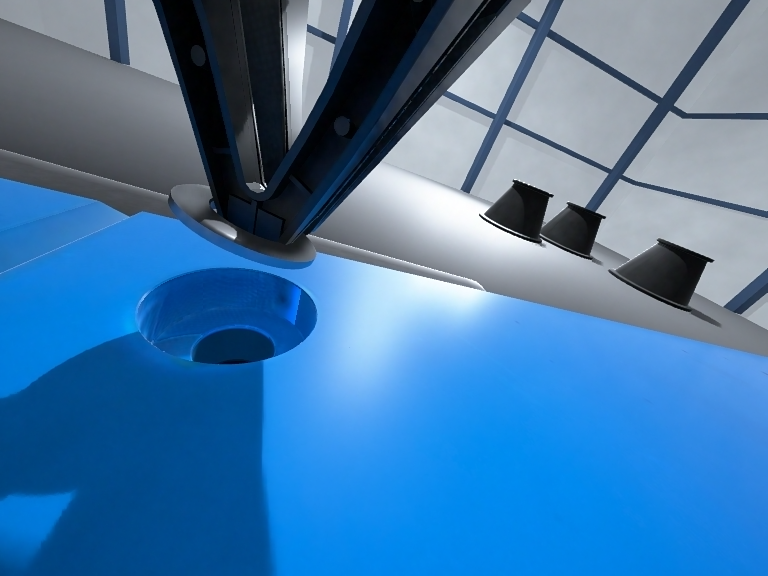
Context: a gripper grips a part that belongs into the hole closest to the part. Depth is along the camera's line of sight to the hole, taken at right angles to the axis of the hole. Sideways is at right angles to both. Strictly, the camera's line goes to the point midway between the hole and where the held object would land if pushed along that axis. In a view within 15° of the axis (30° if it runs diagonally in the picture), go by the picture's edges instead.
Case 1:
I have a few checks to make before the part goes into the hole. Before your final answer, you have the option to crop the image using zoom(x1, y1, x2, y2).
zoom(70, 120, 400, 450)
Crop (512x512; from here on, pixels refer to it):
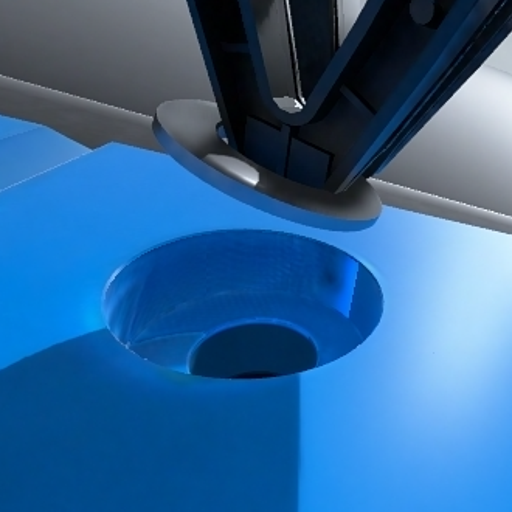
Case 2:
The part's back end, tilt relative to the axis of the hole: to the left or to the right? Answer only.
Right
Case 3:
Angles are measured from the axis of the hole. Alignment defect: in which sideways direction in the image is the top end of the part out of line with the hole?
Right
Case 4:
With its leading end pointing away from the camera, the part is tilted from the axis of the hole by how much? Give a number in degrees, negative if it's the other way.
-2
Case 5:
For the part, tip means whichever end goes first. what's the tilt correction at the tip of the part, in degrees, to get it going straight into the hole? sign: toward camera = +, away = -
-2°
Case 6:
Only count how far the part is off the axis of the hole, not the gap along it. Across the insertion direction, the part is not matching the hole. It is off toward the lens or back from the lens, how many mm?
Toward the lens, 1.7 mm.
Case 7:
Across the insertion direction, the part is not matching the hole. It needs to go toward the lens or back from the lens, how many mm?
Back from the lens, 1.7 mm.
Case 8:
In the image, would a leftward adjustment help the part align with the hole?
Yes
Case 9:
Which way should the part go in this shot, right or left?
It should go left.
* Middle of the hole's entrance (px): (262, 288)
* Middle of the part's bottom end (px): (279, 172)
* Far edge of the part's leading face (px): (280, 141)
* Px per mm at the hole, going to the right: 6.7
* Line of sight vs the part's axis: 71°
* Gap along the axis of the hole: 21.8 mm
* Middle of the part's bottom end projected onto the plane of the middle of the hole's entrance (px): (269, 294)
